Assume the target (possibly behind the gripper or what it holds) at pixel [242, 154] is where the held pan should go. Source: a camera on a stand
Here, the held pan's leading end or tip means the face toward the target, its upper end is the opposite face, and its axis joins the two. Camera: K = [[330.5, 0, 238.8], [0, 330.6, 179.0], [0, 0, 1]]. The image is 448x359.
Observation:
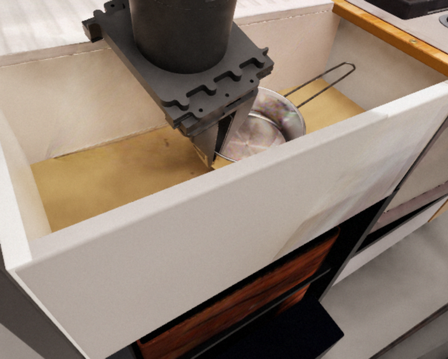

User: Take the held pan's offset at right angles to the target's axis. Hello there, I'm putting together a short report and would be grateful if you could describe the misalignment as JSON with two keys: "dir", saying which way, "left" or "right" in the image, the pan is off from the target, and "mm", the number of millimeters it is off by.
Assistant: {"dir": "right", "mm": 2}
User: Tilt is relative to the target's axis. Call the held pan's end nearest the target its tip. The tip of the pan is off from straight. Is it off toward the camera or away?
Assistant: away
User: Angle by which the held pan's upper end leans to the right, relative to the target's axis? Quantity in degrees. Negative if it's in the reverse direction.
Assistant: 2
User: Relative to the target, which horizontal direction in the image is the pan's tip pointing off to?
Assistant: Left
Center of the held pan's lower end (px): x=246, y=144
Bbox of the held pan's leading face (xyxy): [201, 113, 290, 181]
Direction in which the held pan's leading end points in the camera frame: [-0.11, 0.58, 0.80]
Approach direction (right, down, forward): [-0.10, 0.67, 0.74]
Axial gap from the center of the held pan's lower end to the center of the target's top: 12 mm
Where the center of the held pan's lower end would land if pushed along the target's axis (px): x=244, y=153
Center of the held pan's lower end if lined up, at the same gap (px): x=244, y=145
